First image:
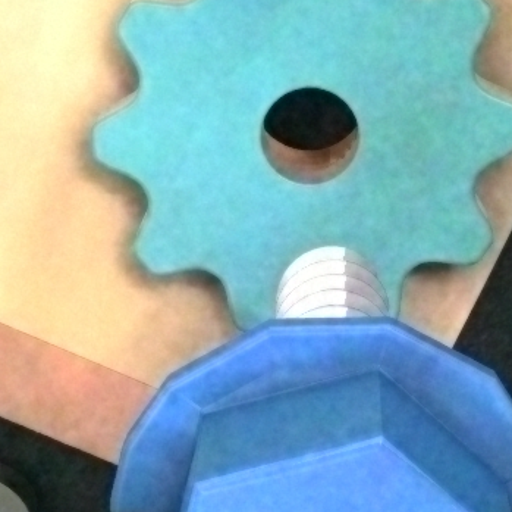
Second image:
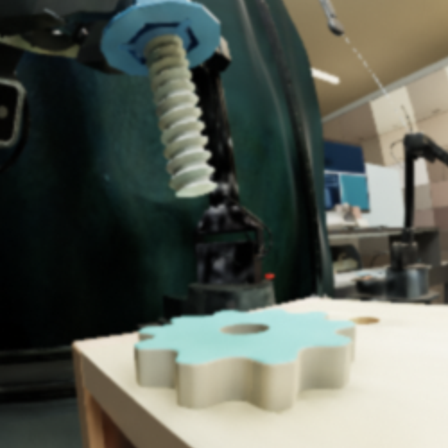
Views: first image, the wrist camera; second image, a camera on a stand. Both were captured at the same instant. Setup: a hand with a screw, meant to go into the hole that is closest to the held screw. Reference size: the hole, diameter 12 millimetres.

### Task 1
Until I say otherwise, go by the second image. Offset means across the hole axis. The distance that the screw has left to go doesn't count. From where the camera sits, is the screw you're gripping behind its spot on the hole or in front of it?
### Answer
Behind
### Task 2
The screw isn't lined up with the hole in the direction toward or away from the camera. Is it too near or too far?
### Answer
Too far
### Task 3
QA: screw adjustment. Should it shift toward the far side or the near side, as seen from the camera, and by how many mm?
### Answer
Near side, 2.2 mm
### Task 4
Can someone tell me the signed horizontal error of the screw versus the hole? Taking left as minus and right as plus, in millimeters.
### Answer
-9.1 mm
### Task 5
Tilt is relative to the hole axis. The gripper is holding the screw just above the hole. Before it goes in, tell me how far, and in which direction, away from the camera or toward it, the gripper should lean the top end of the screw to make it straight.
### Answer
2.0 degrees, toward the camera
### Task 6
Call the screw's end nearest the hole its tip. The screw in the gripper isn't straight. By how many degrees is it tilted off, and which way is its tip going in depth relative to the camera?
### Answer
2.0°, tip toward the camera
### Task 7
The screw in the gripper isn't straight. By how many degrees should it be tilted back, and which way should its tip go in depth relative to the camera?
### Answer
2.0°, tip away from the camera
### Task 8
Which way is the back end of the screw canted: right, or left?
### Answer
It's canted left.
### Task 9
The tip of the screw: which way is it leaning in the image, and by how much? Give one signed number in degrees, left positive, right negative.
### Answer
-3.8°
